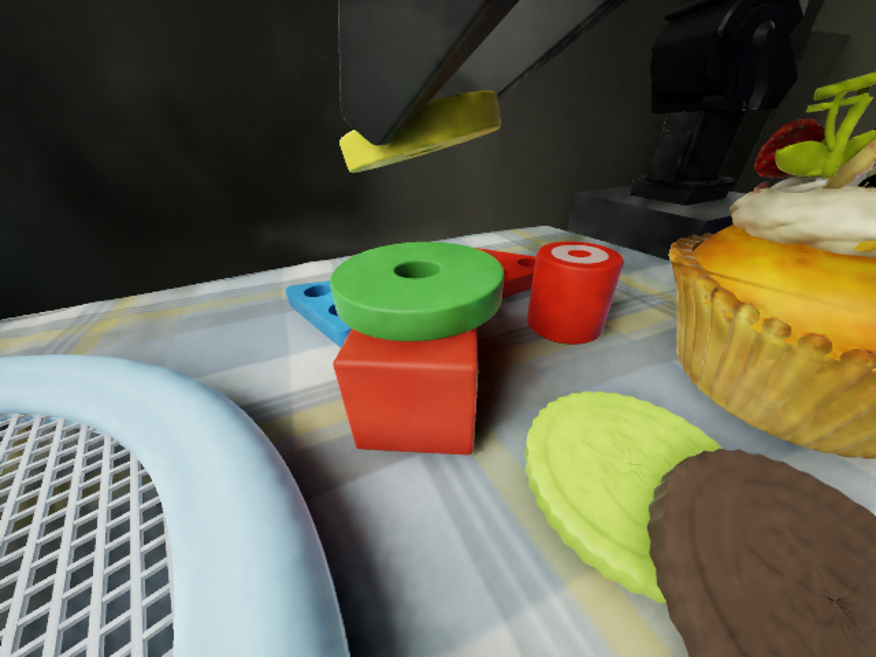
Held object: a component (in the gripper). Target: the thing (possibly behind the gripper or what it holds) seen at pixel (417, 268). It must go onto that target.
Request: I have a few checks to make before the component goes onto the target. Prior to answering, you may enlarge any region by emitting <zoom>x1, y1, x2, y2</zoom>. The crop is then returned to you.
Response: <zoom>270, 90, 640, 460</zoom>
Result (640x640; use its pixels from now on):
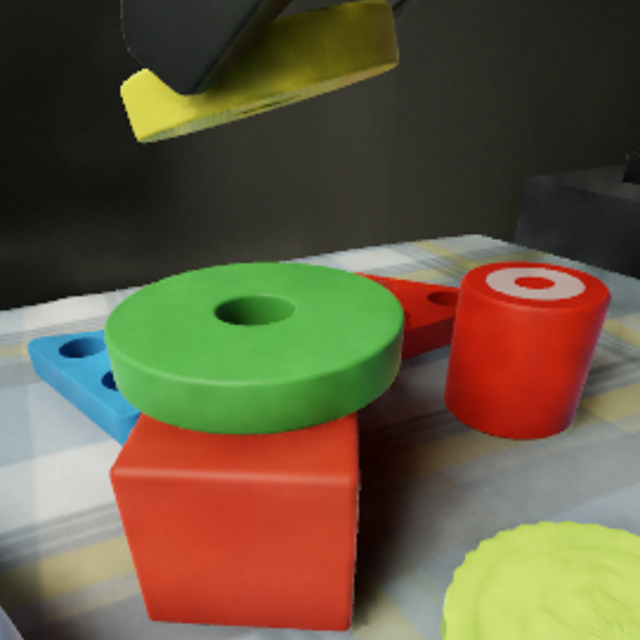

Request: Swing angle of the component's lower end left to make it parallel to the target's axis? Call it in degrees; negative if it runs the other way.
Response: 12.7

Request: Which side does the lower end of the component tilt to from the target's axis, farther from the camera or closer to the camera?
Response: Closer

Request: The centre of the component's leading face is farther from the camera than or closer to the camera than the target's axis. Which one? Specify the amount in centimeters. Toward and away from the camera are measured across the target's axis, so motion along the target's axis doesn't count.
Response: 2.65 cm farther

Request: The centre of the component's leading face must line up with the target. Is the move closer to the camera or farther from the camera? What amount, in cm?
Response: 2.65 cm closer

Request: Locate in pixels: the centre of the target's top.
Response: (255, 307)

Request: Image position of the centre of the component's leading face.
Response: (266, 106)

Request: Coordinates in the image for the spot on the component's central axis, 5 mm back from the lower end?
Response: (258, 71)

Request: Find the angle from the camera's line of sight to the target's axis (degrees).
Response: 67.8

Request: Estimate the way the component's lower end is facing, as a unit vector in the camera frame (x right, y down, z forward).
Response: [0.25, 0.85, 0.45]

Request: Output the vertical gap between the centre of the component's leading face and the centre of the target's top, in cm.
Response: 2.43

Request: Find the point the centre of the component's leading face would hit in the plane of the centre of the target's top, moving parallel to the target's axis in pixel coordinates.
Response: (273, 252)

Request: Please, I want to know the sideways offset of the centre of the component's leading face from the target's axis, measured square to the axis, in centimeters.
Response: 2.68
